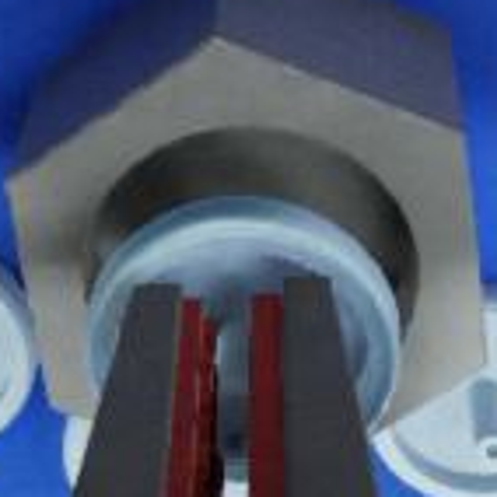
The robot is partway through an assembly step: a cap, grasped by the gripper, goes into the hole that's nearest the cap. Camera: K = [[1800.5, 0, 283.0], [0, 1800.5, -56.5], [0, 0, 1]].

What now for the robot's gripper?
Swing the cap's back end 3° toward the camera, pivoting on its leading end. Shift the cap 0.3 cm away from the camera. Then slide it straight in.
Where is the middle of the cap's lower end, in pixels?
(244, 321)
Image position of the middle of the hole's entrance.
(250, 278)
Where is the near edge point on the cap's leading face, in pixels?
(254, 194)
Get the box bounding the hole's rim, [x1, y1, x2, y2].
[82, 126, 419, 420]
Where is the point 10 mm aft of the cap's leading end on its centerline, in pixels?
(239, 381)
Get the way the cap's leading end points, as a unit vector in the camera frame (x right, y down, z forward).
[0.03, -0.40, 0.92]
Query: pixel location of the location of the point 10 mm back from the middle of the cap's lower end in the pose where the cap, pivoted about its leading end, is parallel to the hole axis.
(239, 377)
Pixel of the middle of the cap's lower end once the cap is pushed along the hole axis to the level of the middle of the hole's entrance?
(249, 255)
